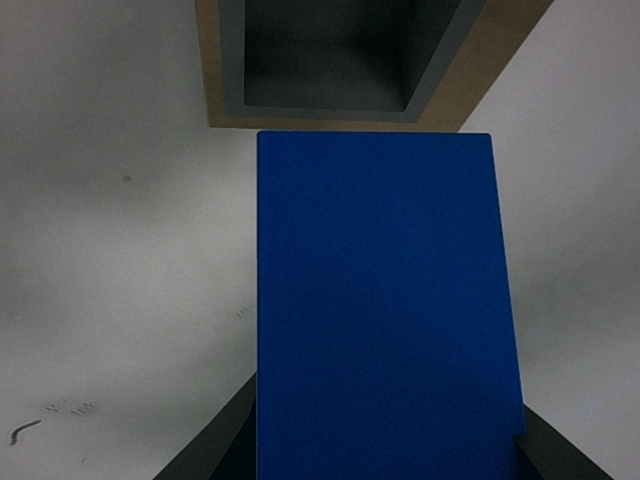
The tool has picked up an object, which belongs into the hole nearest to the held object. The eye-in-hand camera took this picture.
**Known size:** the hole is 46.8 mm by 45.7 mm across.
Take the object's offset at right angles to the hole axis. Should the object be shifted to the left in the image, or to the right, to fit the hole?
It should be shifted to the left.
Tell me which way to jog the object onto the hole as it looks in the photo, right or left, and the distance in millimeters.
Left, 3 millimeters
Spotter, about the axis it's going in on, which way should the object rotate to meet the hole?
Clockwise
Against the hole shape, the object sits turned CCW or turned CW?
CCW
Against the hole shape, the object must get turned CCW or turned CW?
CW
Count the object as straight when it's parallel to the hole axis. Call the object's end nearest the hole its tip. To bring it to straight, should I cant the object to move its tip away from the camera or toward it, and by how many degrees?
Tip away from the camera, 3°
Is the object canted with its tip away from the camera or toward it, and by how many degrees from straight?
Tip toward the camera, 3°
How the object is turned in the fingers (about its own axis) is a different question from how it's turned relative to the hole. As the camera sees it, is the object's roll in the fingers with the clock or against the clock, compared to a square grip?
with the clock
